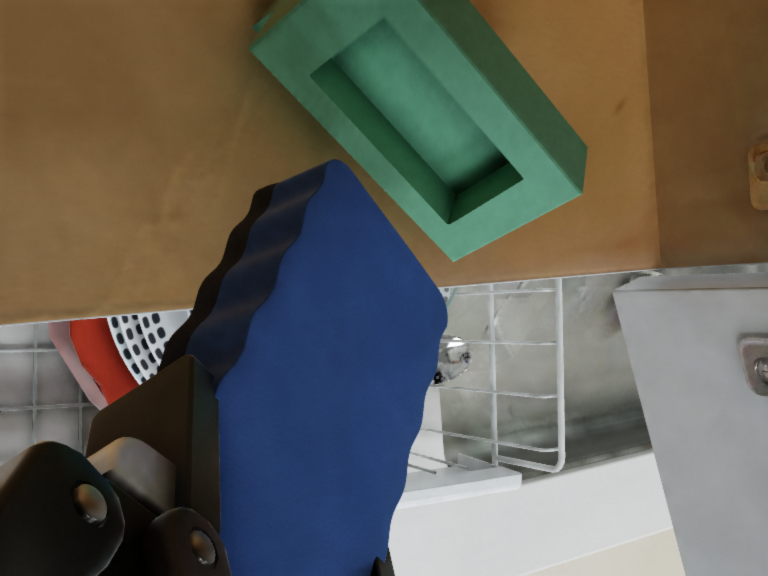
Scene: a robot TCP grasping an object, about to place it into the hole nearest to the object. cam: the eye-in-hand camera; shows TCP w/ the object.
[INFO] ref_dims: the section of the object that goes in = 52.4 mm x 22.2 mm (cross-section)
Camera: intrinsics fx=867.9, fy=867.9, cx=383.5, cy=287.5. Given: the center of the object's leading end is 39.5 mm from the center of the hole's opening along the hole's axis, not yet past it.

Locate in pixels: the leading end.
(361, 245)
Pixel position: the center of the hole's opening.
(418, 129)
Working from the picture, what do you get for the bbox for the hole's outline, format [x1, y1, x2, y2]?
[307, 16, 526, 225]
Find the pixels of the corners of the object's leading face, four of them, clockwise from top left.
(269, 186), (343, 154), (448, 300), (376, 321)
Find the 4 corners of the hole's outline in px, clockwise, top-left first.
(307, 76), (383, 16), (526, 181), (448, 225)
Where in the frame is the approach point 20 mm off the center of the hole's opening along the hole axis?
(402, 172)
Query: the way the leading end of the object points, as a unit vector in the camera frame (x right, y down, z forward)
[0.24, -0.67, 0.70]
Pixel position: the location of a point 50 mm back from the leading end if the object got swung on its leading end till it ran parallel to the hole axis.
(300, 403)
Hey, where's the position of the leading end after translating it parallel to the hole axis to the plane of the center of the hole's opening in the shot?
(397, 154)
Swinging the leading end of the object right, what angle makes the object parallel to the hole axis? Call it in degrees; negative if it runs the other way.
-0.7
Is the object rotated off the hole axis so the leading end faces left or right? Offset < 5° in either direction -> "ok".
ok
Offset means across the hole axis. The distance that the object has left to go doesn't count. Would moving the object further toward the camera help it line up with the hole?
Yes
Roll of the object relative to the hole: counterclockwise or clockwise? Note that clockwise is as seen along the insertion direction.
Clockwise
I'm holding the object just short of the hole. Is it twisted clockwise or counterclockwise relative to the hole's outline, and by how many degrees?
Clockwise, 9.8 degrees.
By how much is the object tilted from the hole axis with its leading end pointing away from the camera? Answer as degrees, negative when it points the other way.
-1.3
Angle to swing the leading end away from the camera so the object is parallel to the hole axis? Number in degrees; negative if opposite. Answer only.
1.3
